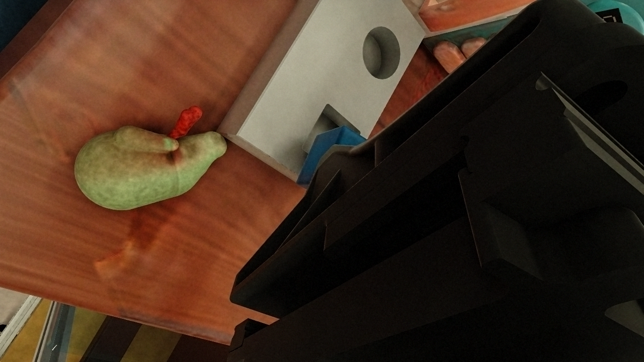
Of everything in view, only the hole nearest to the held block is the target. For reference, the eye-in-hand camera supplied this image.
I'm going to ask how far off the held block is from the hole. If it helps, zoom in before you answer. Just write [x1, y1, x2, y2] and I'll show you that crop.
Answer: [190, 40, 400, 250]
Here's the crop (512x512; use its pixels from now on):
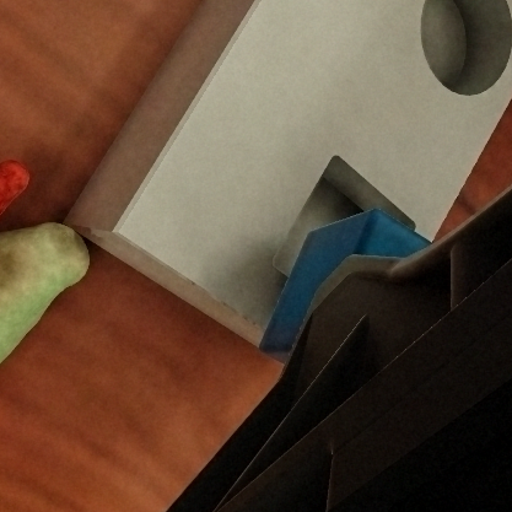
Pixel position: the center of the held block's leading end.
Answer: (336, 319)
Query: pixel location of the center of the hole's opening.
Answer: (347, 243)
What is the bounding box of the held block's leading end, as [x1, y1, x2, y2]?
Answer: [254, 228, 410, 406]
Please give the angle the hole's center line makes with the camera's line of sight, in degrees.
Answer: 34
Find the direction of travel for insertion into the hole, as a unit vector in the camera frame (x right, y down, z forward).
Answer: [-0.53, -0.17, 0.83]
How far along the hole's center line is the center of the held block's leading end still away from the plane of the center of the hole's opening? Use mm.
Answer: 13 mm
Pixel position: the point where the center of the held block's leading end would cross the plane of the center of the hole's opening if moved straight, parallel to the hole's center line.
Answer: (308, 311)
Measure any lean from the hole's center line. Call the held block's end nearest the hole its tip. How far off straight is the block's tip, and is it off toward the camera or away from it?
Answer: 7°, away from the camera
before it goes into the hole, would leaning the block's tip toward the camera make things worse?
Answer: no
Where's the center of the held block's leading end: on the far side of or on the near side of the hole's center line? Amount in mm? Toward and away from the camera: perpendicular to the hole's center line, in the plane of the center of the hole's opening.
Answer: 8 mm to the near side
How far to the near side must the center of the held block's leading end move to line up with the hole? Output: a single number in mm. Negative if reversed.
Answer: -8
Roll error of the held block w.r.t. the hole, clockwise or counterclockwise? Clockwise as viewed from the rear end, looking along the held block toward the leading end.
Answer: Counterclockwise
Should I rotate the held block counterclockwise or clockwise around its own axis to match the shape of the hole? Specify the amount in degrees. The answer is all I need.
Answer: 4° clockwise
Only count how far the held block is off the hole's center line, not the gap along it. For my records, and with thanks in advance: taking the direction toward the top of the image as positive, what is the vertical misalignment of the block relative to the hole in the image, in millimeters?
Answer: -18 mm
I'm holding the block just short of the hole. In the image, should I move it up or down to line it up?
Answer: up
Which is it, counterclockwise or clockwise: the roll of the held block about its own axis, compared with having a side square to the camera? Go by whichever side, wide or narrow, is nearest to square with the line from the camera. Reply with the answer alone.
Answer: Clockwise
